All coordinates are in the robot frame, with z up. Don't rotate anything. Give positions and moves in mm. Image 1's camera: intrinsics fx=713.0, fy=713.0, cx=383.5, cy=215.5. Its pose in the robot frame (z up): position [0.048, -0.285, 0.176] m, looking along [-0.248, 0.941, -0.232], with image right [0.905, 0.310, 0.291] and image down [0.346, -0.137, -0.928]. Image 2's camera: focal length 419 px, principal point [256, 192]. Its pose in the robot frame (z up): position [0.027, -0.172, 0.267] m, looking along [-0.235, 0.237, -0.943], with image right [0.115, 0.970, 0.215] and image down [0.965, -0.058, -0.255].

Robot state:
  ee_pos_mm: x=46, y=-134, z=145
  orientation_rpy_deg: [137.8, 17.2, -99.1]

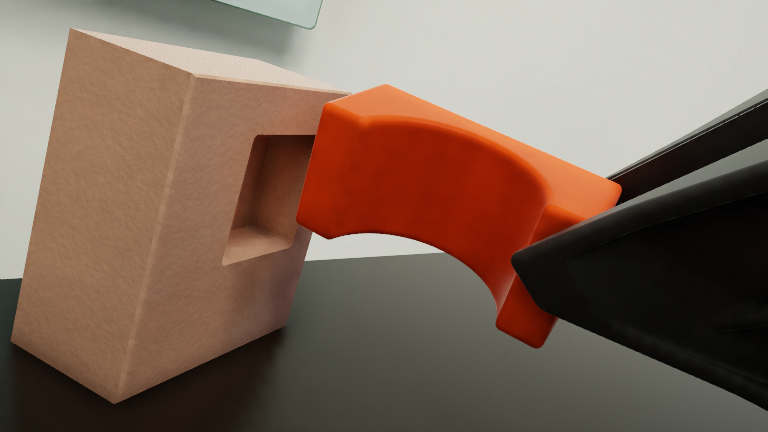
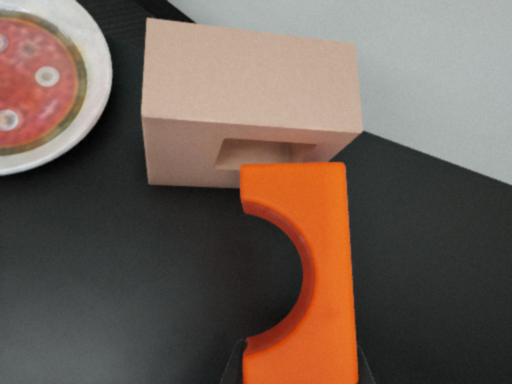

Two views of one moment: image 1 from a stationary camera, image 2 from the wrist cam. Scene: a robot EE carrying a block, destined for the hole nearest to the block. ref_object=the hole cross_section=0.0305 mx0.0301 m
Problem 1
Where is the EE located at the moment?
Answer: x=46, y=-134, z=145
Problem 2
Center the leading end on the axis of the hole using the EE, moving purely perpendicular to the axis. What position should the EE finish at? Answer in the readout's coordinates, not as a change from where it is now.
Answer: x=45, y=-139, z=130
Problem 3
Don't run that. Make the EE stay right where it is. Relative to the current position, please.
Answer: x=0, y=0, z=0
